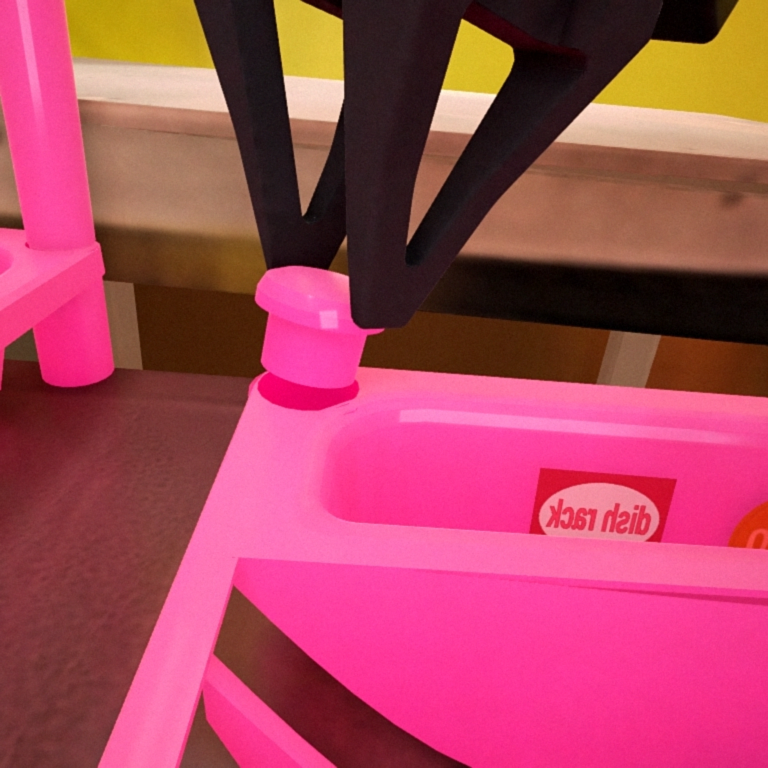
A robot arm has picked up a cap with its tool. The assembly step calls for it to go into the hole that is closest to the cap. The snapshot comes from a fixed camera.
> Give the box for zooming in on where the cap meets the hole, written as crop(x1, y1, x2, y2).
crop(200, 210, 410, 420)
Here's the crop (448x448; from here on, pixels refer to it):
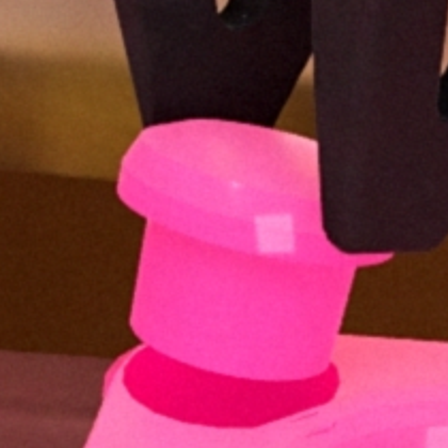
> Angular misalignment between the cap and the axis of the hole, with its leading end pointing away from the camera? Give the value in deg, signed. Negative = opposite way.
-7
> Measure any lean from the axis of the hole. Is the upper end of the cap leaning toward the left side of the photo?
No
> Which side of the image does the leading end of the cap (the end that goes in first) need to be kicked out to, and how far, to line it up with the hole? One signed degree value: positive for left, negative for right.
-10°
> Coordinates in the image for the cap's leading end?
(231, 339)
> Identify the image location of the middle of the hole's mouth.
(232, 376)
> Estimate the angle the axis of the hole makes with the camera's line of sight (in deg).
62°
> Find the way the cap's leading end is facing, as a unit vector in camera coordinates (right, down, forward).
[-0.24, 0.91, 0.33]
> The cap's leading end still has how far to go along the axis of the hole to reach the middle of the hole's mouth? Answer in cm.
0.5 cm
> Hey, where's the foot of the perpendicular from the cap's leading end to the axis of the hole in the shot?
(233, 339)
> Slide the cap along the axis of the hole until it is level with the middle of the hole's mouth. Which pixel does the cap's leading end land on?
(230, 376)
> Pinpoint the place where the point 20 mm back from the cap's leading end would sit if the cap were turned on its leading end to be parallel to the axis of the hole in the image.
(236, 164)
